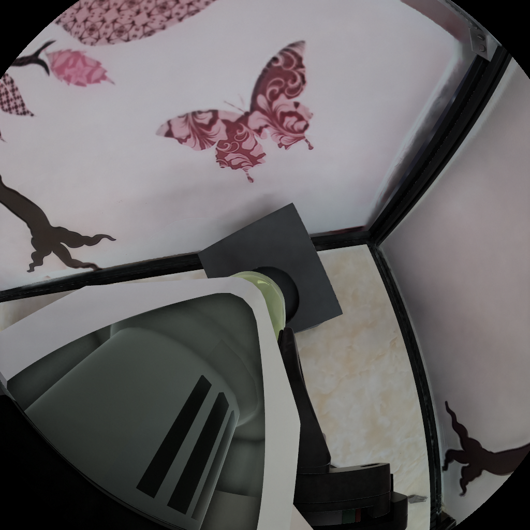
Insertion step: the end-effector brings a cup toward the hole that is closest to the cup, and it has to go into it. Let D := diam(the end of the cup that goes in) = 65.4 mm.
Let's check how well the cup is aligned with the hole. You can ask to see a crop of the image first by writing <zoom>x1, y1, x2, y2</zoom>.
<zoom>180, 220, 330, 370</zoom>
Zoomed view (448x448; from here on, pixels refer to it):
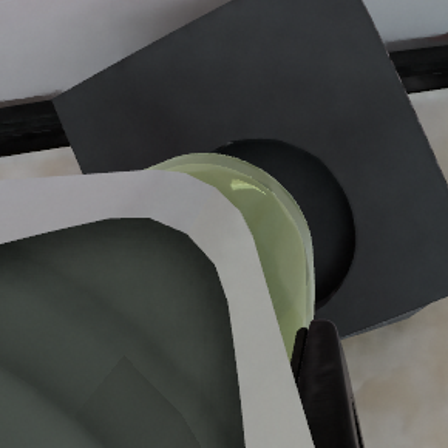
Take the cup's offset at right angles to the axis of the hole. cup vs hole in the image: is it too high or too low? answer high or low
high
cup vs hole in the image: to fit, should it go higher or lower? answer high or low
low
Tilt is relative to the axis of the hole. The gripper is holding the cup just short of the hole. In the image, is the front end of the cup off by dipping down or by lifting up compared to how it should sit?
up
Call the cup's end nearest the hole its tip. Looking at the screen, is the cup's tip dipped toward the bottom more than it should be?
No
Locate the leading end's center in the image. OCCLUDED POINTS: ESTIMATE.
(215, 246)
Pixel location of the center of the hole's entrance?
(259, 233)
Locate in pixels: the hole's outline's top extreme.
(259, 137)
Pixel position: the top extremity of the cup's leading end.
(208, 151)
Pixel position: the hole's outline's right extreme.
(356, 238)
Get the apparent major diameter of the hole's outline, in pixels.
192 px
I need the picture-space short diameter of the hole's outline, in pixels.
180 px
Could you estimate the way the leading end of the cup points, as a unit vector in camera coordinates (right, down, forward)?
[0.22, -0.27, 0.94]
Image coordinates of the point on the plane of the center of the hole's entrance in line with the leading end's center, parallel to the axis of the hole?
(238, 228)
